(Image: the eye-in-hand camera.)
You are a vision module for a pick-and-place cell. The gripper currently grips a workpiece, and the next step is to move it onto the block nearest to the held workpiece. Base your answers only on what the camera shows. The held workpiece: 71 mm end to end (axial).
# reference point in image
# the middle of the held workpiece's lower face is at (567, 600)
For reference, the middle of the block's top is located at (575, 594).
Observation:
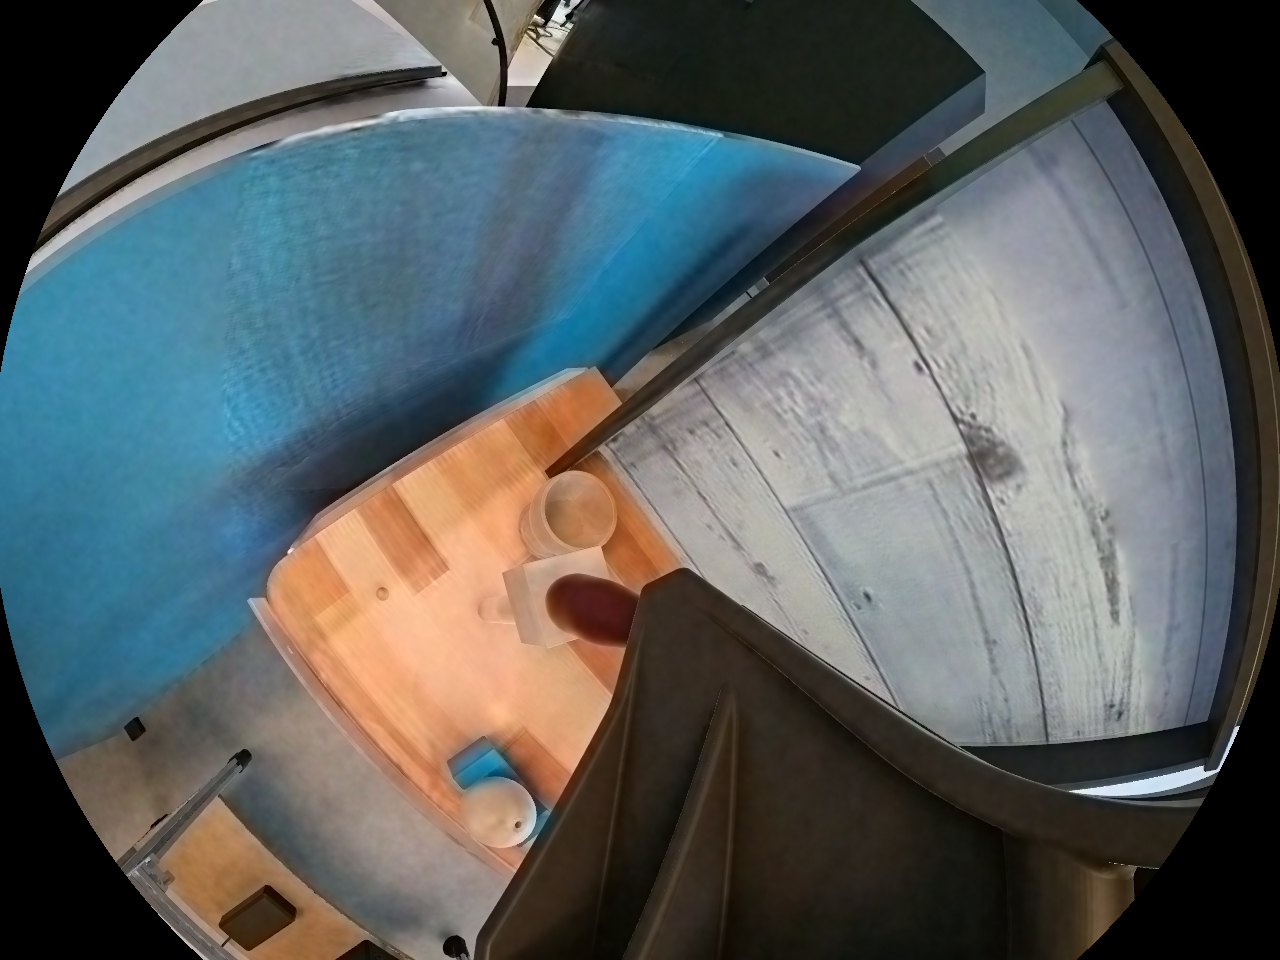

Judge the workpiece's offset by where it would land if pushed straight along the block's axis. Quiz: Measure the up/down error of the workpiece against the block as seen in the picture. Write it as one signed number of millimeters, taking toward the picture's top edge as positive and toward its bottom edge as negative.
-1.5 mm
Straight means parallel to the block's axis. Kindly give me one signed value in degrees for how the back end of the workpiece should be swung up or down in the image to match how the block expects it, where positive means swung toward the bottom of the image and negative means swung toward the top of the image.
-12°
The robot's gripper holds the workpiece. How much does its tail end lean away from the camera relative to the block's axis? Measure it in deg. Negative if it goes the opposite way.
4
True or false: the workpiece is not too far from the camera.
True
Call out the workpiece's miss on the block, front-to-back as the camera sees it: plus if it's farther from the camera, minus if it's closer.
-4.4 mm
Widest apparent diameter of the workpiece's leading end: 52 px
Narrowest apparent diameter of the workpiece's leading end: 46 px
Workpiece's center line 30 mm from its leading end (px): (619, 618)
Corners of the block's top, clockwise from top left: (522, 563), (601, 544), (623, 622), (546, 649)
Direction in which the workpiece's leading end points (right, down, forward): [-0.58, 0.08, 0.81]
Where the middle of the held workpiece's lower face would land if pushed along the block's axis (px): (562, 601)
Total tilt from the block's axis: 12 degrees
